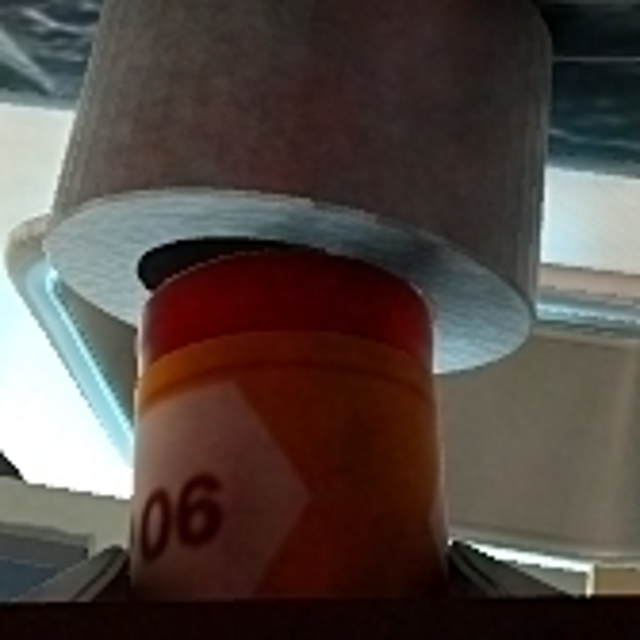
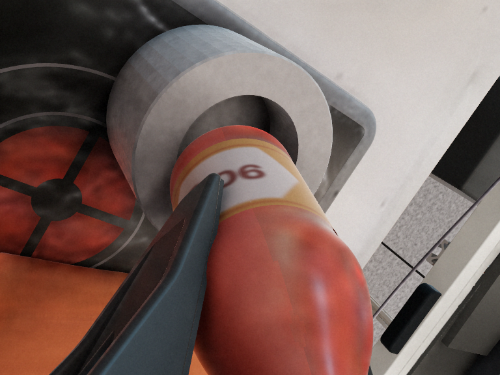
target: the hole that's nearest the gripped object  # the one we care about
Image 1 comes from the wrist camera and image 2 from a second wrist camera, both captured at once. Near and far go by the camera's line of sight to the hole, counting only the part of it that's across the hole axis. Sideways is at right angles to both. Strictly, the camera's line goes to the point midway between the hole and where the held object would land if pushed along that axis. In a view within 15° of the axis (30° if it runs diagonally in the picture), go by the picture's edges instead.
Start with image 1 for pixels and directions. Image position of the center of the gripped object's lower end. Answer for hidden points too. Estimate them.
(284, 311)

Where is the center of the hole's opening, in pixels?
(284, 296)

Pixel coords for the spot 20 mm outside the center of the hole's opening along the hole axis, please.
(258, 462)

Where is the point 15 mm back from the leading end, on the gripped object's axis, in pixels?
(286, 435)

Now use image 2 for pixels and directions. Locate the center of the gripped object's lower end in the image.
(232, 180)

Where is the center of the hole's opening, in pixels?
(240, 159)

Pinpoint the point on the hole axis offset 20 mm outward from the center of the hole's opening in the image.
(271, 190)

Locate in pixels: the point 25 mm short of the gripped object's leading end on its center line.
(249, 229)

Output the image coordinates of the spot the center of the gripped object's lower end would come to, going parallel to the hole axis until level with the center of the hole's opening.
(227, 175)

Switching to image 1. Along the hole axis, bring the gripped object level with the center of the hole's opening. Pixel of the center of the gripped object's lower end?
(289, 281)

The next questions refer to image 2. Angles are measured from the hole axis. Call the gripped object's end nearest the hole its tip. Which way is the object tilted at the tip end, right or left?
Right

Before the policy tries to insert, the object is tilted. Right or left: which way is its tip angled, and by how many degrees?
Right, 10 degrees

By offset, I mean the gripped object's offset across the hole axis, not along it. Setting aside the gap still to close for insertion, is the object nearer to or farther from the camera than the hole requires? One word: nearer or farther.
farther

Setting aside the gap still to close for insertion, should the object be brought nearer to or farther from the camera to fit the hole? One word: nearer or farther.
nearer

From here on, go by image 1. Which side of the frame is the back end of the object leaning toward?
Right

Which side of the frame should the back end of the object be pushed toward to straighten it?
Left

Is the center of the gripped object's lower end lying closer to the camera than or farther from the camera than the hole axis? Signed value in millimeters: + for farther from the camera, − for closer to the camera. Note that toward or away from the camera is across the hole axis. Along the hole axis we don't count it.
-5.7

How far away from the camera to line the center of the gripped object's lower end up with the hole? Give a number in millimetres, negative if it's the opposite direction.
5.7
